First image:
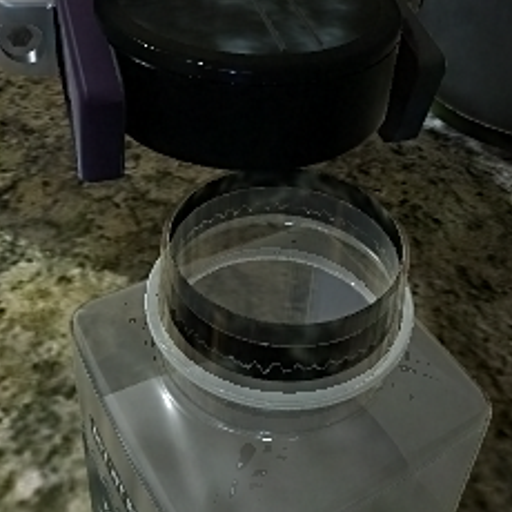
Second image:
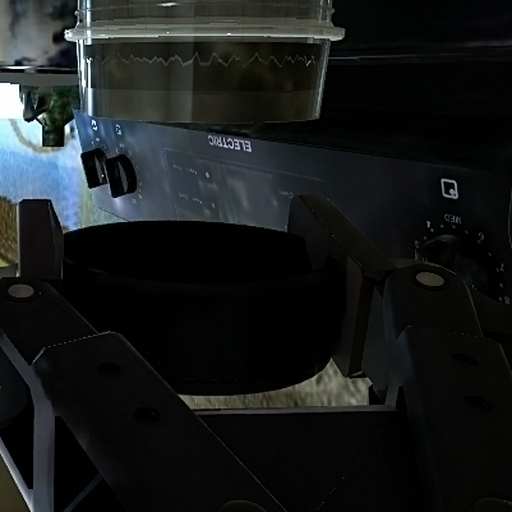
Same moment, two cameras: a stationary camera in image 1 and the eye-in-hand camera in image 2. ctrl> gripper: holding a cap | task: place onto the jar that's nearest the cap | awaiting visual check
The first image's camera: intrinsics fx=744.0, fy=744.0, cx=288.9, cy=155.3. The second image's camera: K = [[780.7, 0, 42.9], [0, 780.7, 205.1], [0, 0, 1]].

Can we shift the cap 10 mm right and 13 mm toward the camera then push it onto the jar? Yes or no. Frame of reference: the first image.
Yes. It's already straight, so go ahead.
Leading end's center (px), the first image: (245, 89)
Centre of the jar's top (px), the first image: (287, 235)
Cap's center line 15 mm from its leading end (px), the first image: (249, 17)
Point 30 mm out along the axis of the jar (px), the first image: (300, 105)
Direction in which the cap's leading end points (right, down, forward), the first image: [-0.08, 0.82, 0.57]
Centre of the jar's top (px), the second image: (197, 114)
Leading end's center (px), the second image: (188, 246)
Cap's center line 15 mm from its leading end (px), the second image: (185, 320)
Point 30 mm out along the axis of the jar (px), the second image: (191, 254)
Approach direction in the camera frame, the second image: [0.00, -0.98, -0.17]
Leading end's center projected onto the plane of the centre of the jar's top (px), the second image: (192, 120)
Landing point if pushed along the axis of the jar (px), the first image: (239, 190)
